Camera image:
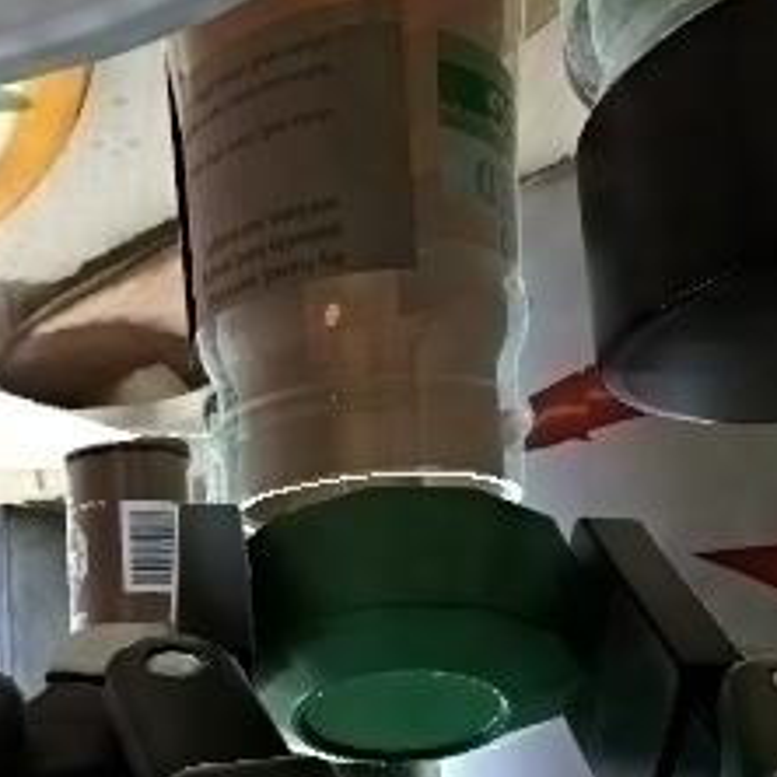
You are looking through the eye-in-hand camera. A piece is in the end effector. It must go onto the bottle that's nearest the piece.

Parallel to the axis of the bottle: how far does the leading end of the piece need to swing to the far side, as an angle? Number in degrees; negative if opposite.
-21
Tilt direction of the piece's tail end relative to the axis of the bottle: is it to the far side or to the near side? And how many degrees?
21 degrees to the near side
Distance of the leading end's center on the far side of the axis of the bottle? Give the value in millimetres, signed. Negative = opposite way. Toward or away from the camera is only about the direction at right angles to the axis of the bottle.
0.0
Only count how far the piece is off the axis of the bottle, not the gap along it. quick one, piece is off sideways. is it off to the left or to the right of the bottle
to the right
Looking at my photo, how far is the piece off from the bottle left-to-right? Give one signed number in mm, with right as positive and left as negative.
+1.8 mm
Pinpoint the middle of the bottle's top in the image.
(372, 509)
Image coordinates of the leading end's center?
(393, 584)
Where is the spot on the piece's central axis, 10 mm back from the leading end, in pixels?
(398, 660)
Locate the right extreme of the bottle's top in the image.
(527, 495)
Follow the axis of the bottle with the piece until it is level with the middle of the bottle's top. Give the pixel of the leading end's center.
(388, 507)
